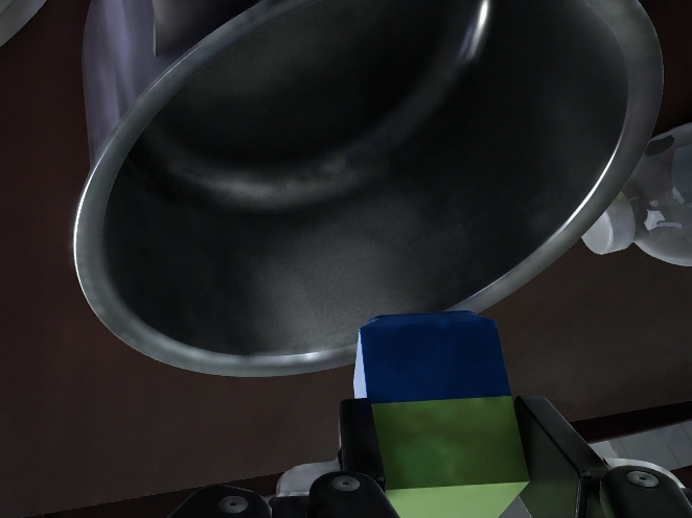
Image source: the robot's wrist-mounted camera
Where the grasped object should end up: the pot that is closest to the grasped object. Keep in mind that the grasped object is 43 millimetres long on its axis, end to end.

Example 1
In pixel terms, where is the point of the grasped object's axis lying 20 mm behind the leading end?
(428, 410)
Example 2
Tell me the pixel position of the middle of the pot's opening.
(373, 219)
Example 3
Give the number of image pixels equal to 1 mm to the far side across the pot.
2.1
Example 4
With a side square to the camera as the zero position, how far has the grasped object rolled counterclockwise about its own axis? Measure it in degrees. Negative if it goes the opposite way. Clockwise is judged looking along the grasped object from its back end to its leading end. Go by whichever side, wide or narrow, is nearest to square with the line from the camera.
-11
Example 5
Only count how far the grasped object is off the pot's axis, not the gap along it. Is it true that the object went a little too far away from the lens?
Yes
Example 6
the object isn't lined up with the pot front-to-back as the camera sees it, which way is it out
back, away from the camera
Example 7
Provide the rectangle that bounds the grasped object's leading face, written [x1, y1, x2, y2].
[360, 307, 480, 363]
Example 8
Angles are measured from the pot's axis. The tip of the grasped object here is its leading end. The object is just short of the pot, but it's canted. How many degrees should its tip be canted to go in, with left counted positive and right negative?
+13°
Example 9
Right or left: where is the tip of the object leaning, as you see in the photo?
right
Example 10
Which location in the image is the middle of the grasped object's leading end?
(416, 337)
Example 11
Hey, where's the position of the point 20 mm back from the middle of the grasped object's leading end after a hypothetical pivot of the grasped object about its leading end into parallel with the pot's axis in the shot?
(447, 406)
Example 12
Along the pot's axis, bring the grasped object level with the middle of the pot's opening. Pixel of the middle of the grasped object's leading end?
(375, 243)
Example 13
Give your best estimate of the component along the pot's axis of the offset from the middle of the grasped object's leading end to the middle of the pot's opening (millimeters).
31.0
